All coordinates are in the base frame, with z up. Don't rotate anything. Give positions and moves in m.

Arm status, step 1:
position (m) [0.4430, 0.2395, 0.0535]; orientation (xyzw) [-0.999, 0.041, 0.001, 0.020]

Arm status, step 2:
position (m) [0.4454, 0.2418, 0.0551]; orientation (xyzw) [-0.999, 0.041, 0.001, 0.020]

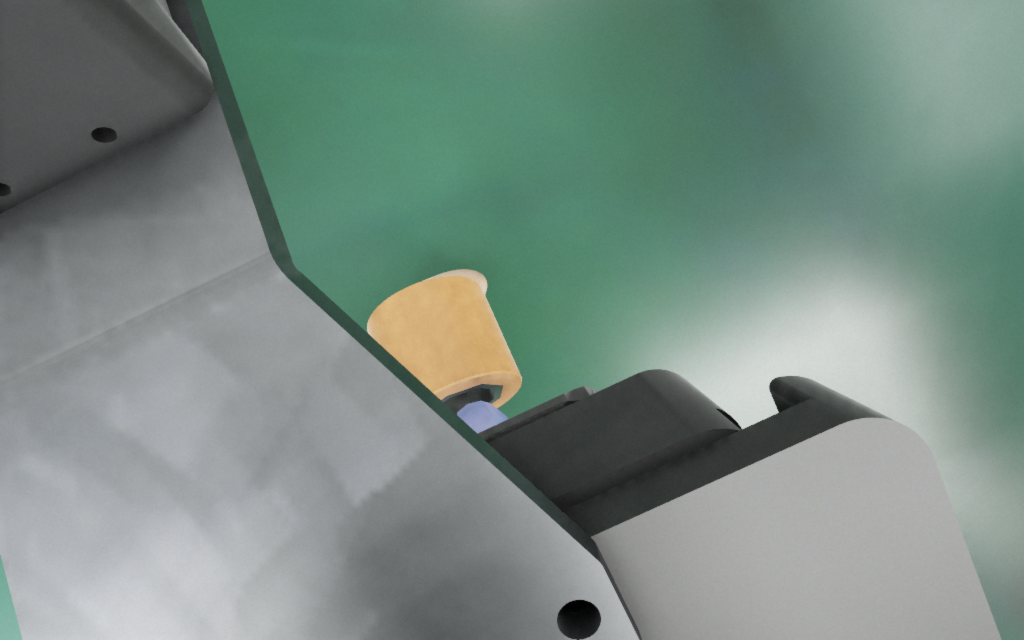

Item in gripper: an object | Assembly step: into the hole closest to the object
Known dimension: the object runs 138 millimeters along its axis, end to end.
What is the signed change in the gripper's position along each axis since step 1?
[0.0024, 0.0023, 0.0016]
